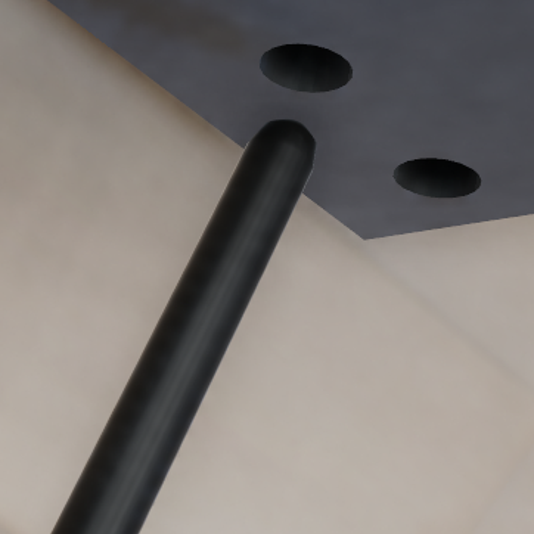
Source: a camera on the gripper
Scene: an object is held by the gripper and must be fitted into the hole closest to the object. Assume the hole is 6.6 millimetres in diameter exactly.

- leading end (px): x=295, y=126
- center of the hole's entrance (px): x=305, y=68
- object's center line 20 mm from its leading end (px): x=174, y=373
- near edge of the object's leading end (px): x=297, y=112
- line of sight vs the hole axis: 60°
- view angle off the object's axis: 66°
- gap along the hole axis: 5 mm
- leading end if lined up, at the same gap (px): x=292, y=126
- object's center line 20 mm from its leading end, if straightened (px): x=238, y=387
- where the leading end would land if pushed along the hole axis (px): x=307, y=68

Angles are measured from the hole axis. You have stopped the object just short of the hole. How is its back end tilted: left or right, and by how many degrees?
Left, 13°

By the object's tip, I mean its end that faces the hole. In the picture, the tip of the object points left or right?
right

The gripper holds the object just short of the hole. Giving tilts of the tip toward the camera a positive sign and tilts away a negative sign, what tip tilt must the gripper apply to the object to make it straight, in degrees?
-4°

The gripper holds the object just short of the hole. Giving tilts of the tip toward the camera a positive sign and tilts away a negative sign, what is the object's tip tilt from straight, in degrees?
+4°
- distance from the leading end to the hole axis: 0 mm
